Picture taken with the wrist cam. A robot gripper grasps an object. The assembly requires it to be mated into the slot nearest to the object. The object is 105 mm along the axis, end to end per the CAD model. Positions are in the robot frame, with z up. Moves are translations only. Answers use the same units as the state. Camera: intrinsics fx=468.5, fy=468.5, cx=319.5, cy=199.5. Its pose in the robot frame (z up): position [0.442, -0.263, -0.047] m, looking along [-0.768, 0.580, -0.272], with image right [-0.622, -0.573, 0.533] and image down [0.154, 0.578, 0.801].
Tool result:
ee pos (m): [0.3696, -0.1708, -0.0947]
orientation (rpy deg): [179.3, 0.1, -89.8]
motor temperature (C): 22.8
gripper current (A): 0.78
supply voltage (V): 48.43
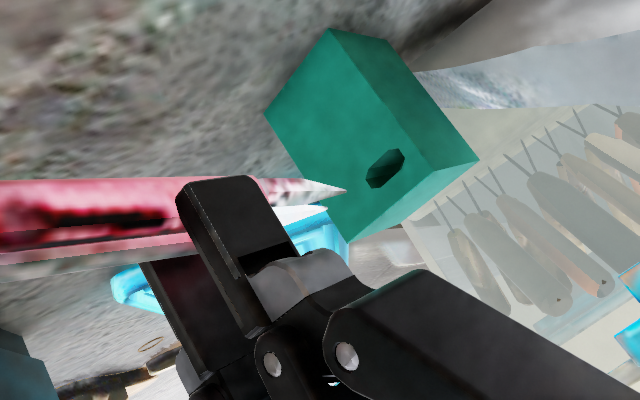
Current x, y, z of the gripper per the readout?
[0.3696, -0.1708, -0.0947]

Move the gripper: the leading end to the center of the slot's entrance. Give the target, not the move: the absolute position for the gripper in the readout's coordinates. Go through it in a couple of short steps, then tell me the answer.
Now at [0.3696, -0.1708, -0.0947]
Move by [-0.0450, 0.0016, -0.0092]
x: 0.3696 - 0.0450 = 0.3246
y: -0.1708 + 0.0016 = -0.1692
z: -0.0947 - 0.0092 = -0.1039
Final answer: [0.3246, -0.1692, -0.1039]

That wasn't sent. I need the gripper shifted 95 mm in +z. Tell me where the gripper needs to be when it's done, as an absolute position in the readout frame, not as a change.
[0.3696, -0.1708, 0.0003]
